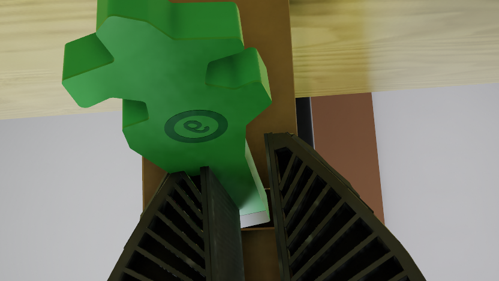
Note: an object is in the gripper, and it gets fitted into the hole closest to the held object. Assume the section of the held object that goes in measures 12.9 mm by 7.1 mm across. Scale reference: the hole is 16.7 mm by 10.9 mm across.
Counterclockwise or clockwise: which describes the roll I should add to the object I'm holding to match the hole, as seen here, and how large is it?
Clockwise, 6°.

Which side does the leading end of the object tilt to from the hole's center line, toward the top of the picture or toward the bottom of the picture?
down

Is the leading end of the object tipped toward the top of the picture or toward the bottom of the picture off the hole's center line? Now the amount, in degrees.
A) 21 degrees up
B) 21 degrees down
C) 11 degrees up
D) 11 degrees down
B

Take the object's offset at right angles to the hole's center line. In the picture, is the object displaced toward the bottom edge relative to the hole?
Yes

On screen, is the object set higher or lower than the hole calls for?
lower

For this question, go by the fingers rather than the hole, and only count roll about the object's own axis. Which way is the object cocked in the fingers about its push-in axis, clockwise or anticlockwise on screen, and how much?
anticlockwise, 2°

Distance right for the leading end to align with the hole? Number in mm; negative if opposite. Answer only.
1.8

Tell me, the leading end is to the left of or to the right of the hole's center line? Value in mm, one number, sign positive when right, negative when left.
-1.8

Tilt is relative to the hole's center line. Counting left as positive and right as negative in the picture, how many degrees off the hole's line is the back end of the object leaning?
10°

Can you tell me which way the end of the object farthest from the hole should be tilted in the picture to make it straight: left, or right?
Right
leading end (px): x=244, y=215
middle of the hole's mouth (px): x=251, y=209
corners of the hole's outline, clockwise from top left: x=219, y=190, x=280, y=187, x=283, y=228, x=221, y=231
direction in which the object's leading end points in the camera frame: [0.20, 0.51, 0.84]
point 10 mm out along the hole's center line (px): x=251, y=209
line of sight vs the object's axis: 23 degrees

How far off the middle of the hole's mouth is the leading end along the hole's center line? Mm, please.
Hard to tell when looking along the axis: probably 0 to 8 mm. A side view would settle it.
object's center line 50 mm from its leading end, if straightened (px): x=242, y=221
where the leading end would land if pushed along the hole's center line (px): x=244, y=214
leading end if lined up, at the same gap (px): x=251, y=209
